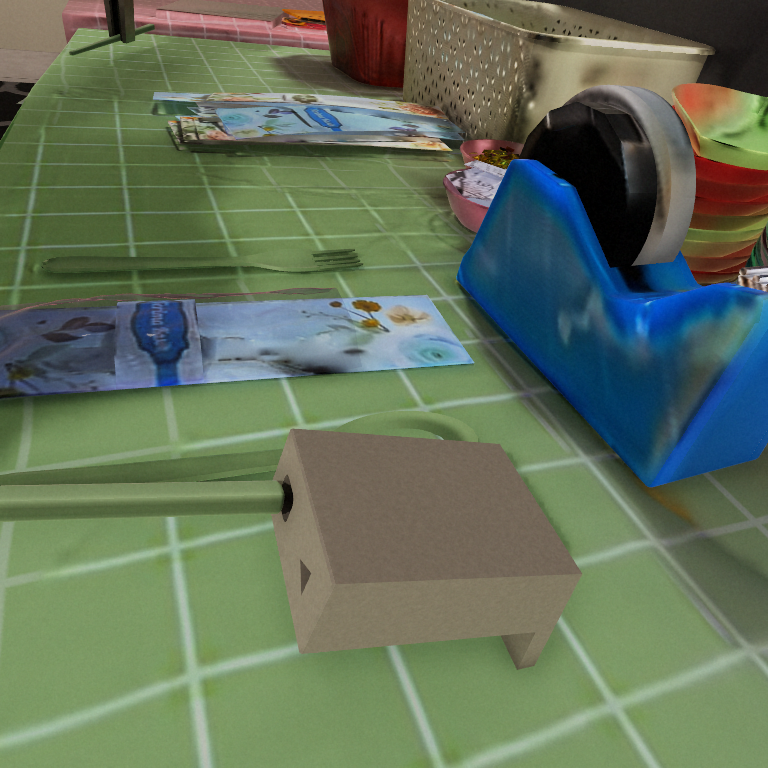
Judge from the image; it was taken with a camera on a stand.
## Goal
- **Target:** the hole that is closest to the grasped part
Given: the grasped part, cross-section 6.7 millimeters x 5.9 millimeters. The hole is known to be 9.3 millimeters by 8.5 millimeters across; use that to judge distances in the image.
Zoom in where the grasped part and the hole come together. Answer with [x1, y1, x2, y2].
[90, 380, 310, 600]
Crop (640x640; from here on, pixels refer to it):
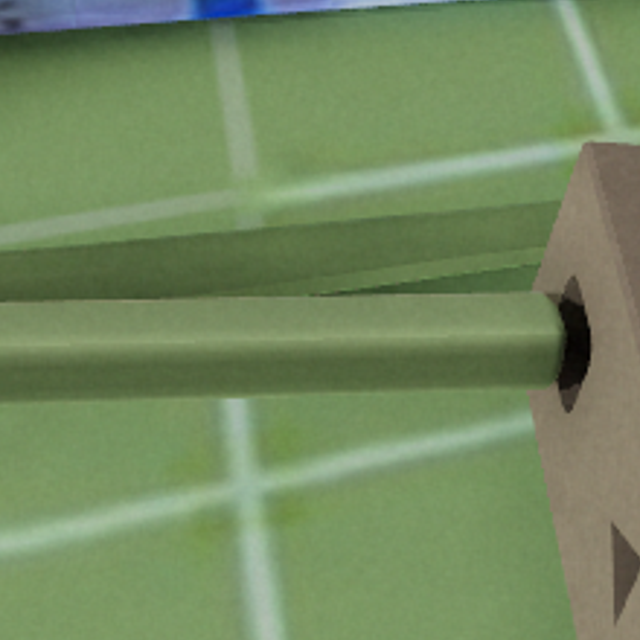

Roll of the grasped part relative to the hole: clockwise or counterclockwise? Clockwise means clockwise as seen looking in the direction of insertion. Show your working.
Across its leading end, its midline runs from (550, 371) to (561, 308)
Matched to the hole, that would run from (548, 365) to (563, 313)
So it's rolled about 13° counterclockwise
Final answer: counterclockwise

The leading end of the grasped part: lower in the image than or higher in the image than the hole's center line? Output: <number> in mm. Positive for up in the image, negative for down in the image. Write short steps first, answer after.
Leading end at (556, 339), hole at (570, 343)
Gap along the axis ≈ 1.2 mm
Pushed straight in, it lands at (571, 340)
Its miss has a component of 3.5 px up in the image
Scale that way ≈ 12.88 px/mm
Offset = 3.5 / 12.88 = 0.3 mm
Final answer: +0.3

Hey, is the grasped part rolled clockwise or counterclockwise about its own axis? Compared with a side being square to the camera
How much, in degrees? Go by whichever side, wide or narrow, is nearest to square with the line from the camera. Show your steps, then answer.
Across its leading end, its midline runs from (550, 371) to (561, 308)
Square to the camera, that would run from (555, 378) to (556, 301)
So it's rolled about 34° clockwise
Final answer: 34° clockwise

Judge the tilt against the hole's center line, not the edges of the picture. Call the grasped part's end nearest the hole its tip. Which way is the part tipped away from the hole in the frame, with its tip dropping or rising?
rising

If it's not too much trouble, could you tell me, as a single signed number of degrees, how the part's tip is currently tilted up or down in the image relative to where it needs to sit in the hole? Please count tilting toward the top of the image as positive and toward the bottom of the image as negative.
+3°

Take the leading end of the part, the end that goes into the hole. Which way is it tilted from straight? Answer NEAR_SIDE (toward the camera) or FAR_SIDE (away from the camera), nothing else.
NEAR_SIDE

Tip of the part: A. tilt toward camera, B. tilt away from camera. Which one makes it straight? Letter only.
B

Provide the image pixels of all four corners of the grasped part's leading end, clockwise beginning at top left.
(552, 284), (571, 332), (559, 396), (541, 347)

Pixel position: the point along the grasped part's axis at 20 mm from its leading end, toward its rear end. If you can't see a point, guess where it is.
(291, 346)

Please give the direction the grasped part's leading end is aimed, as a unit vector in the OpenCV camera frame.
[0.91, 0.05, 0.41]

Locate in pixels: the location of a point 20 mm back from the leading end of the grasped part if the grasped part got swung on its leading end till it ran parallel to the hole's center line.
(294, 333)

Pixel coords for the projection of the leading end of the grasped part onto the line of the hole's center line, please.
(555, 343)

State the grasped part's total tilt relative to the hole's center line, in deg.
4
